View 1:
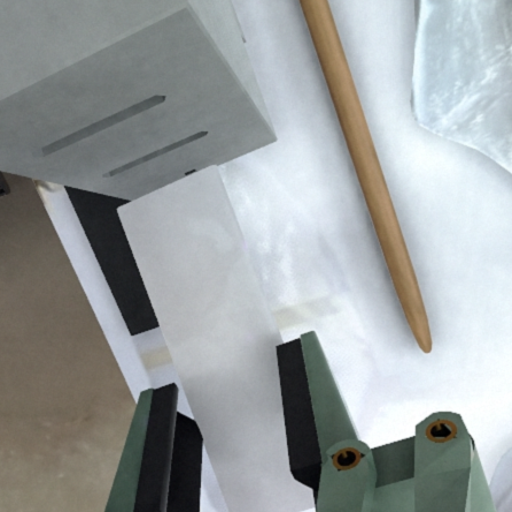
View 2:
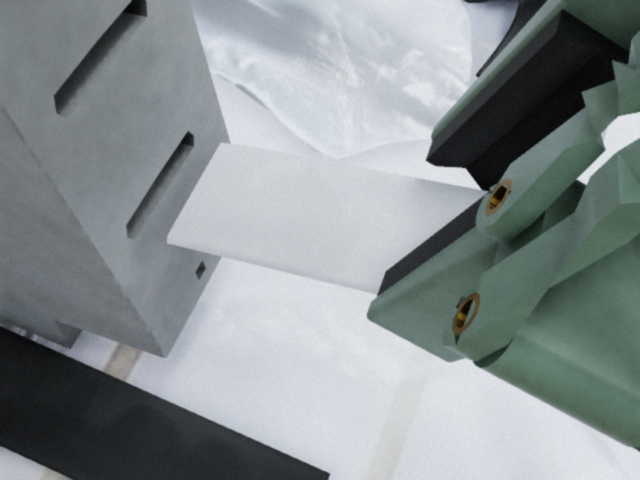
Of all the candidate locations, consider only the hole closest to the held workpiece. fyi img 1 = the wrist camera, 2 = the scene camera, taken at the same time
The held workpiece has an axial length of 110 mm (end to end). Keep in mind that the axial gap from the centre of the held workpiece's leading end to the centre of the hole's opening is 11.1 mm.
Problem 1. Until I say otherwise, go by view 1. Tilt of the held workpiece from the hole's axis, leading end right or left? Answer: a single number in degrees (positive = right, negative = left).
-1
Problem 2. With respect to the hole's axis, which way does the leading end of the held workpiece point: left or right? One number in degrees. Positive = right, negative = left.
-1
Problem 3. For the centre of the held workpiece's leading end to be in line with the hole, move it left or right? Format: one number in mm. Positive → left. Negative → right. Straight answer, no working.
-0.1
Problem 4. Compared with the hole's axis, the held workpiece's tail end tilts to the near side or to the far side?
Near side
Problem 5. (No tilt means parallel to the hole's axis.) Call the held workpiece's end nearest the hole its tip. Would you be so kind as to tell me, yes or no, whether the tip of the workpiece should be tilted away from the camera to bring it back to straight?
No
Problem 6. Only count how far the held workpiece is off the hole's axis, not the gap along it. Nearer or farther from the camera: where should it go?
farther
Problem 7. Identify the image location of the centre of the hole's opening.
x=153, y=154
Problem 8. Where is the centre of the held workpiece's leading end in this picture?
x=165, y=187
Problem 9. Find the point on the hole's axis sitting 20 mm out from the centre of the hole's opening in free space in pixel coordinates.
x=174, y=213
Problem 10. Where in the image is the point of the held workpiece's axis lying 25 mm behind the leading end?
x=192, y=260
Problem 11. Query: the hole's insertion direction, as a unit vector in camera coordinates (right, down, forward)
[-0.34, -0.94, -0.01]
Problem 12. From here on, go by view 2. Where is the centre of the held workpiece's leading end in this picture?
x=196, y=190
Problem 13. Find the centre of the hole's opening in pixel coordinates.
x=161, y=183
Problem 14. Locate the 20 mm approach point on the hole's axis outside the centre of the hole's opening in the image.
x=226, y=200
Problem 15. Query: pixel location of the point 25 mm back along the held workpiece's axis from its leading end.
x=281, y=208
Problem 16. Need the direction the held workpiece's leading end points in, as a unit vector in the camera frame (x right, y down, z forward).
[-0.93, -0.21, 0.30]
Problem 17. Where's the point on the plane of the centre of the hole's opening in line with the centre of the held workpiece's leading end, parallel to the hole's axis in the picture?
x=161, y=181
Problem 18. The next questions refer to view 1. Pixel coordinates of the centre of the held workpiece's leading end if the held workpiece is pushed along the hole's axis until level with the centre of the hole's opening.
x=153, y=154
